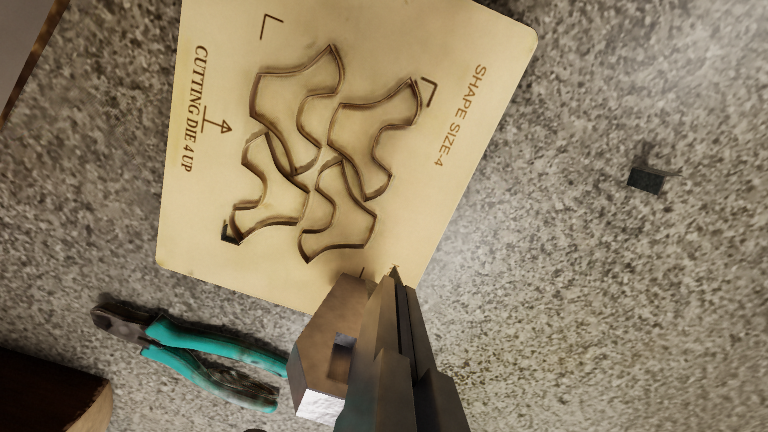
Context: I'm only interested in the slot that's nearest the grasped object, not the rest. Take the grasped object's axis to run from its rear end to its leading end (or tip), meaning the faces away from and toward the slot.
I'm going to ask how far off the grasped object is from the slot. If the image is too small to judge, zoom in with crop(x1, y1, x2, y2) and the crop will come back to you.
crop(260, 242, 450, 432)
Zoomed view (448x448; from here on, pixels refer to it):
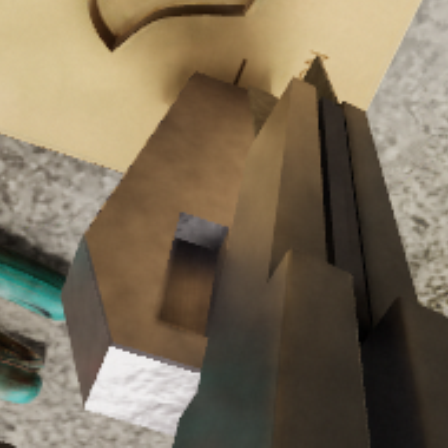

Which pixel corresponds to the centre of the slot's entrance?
(195, 269)

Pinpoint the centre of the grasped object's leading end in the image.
(275, 129)

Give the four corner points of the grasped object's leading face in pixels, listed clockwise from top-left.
(247, 87), (290, 107), (308, 180), (256, 157)

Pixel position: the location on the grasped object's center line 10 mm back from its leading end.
(303, 82)

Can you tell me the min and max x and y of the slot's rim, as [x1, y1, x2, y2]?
[153, 211, 229, 339]

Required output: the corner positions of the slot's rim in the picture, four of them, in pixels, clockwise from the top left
(180, 211), (229, 227), (212, 339), (153, 320)

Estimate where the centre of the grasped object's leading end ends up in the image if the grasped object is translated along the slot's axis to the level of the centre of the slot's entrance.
(206, 277)

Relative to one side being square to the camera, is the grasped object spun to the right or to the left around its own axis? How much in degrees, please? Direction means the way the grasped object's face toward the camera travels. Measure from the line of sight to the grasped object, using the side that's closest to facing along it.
Right, 19°

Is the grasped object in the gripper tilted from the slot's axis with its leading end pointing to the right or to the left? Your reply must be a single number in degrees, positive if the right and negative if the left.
-5

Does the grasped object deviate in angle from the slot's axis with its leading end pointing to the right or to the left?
Left

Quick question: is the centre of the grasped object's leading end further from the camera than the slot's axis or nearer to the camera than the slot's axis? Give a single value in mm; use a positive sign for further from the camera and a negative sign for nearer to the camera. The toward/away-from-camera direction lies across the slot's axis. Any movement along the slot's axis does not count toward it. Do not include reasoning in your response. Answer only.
-0.4

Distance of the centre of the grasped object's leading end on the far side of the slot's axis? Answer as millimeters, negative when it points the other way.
-0.4

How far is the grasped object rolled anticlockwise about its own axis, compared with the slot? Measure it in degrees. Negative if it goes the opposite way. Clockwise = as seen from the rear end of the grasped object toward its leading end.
5

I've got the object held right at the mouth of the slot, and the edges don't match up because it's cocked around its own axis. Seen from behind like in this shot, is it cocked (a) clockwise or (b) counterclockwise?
b

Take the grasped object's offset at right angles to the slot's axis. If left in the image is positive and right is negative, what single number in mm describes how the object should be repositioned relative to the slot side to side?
+2.6 mm

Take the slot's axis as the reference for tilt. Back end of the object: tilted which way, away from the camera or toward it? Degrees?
Away from the camera, 12°

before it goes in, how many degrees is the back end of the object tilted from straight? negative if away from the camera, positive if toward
-12°
